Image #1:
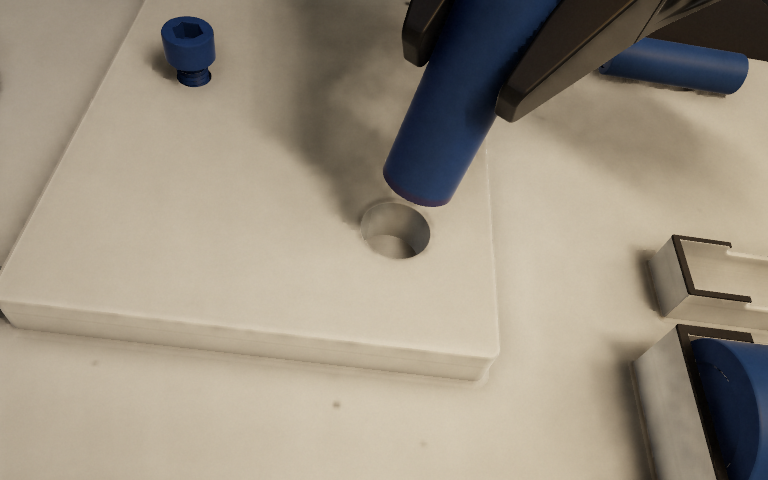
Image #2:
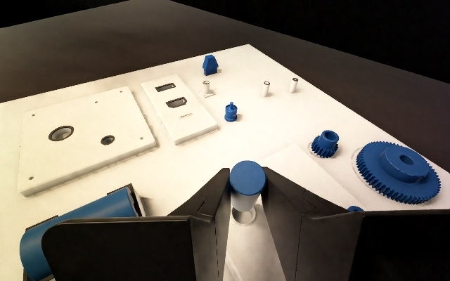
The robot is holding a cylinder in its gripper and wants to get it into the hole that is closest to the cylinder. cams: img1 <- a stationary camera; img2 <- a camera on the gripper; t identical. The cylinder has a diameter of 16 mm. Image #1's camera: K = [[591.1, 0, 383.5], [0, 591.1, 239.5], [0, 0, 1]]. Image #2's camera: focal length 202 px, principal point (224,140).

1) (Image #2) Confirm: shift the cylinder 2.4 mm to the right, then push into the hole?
Not yet. Tilt the cylinder's tail end 15° away from the viewer, pivoting on its bottom. Then make that move, and guide it straight in.
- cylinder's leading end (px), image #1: (417,182)
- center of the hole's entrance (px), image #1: (395,229)
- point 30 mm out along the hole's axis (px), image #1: (420,139)
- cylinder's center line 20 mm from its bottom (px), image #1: (455,104)
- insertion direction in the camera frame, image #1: [-0.15, 0.58, 0.80]
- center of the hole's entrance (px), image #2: (243,212)
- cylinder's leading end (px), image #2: (242,199)
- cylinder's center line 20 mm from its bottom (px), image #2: (244,192)
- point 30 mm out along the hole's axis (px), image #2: (248,192)
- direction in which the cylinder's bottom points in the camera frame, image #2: [0.03, 0.46, 0.89]
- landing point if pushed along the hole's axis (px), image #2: (240,211)
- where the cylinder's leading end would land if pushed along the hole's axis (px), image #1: (401,236)
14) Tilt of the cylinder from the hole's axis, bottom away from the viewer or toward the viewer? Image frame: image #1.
toward
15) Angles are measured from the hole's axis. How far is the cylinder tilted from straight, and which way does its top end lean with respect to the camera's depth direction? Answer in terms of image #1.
13 degrees, top end away from the camera
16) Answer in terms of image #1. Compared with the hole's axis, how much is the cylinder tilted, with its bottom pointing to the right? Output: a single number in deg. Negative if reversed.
-8
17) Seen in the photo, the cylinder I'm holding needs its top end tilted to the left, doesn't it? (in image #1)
Yes
